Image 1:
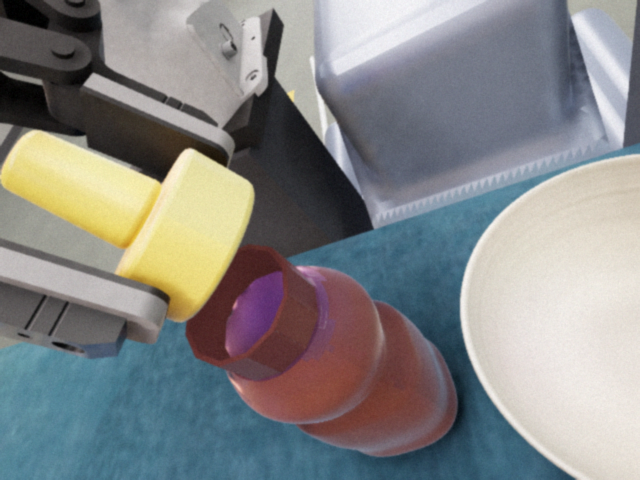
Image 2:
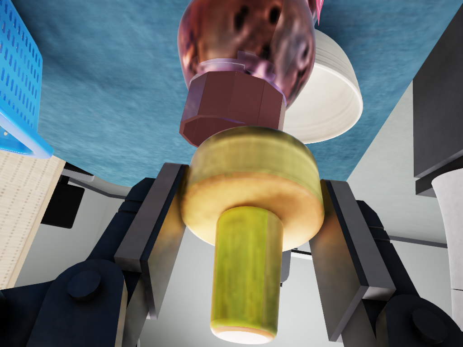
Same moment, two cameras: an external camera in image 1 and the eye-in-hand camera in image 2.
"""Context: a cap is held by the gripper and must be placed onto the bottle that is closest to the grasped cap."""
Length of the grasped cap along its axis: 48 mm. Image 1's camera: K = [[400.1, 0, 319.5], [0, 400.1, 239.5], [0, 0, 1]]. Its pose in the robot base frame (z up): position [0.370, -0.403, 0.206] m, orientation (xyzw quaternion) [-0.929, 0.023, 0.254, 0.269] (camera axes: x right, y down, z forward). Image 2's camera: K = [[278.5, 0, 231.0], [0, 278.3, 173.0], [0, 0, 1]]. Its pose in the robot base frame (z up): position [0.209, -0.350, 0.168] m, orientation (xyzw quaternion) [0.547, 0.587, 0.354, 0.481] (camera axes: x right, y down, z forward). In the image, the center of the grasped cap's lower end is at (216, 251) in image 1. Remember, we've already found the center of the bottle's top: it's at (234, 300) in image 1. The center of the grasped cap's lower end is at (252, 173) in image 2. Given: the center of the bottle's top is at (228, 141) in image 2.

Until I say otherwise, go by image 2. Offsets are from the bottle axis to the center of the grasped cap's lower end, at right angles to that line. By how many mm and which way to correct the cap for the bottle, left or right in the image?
9.9 mm left
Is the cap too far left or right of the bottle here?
right
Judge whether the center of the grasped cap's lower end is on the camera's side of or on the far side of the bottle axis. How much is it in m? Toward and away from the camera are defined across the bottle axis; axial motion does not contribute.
0.0012 m to the camera's side
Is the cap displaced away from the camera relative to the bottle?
No
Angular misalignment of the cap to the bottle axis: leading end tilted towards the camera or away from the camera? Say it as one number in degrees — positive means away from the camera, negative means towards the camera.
25
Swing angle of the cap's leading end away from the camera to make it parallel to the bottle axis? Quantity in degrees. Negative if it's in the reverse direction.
-25
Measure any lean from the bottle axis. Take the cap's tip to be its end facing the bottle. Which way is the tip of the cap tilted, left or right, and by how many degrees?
Left, 3 degrees
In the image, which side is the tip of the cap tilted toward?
Left
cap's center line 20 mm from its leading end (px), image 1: (143, 216)
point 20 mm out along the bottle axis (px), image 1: (179, 268)
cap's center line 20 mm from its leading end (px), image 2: (249, 225)
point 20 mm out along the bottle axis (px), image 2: (217, 197)
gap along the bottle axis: 0.0102 m
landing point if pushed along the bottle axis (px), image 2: (257, 144)
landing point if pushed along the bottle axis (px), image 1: (240, 268)
